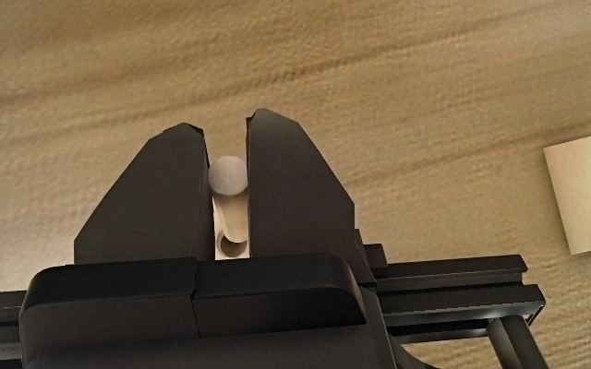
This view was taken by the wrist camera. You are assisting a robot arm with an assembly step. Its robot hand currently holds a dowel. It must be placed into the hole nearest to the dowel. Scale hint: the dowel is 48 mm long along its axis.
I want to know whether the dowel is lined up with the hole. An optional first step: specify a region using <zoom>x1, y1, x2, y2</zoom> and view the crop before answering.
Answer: <zoom>190, 190, 290, 290</zoom>
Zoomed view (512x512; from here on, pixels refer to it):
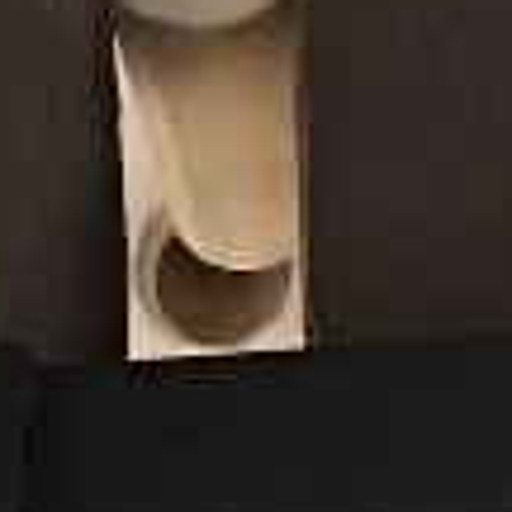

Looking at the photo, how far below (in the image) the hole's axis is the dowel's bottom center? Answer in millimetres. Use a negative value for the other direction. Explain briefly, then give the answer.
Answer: Bottom at (246, 196), hole at (214, 269)
Gap along the axis ≈ 4.6 mm
Pushed straight in, it lands at (247, 201)
Its miss has a component of 67.8 px up in the image
Scale that way ≈ 16.31 px/mm
Offset = 67.8 / 16.31 = 4.2 mm
Answer: -4.2

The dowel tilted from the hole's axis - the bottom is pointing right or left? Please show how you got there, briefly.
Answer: Bottom at (246, 196)
30 mm back along its center line: (220, 48)
If it were straight, that would be at (236, 151)
The difference has a component of 18.7 px left
At about 21.0 px/mm, that's 18.7 / 21.0 = 0.9 mm
Its top leans asin(0.9 / 30) = 2° that way, so its bottom points right
Answer: Right

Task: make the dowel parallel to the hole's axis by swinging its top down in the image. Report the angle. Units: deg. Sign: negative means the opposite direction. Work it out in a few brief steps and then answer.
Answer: Bottom at (246, 196)
30 mm back along its center line: (220, 48)
If it were straight, that would be at (236, 151)
The difference has a component of 103.6 px up in the image
At about 20.74 px/mm, that's 103.6 / 20.74 = 5.0 mm
Its top leans asin(5.0 / 30) = 10° that way, so its bottom points down in the image
Answer: 10

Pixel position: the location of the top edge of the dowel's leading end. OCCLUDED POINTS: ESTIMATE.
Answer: (248, 121)

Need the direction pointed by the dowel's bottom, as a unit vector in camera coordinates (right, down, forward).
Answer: [-0.07, 0.33, 0.94]
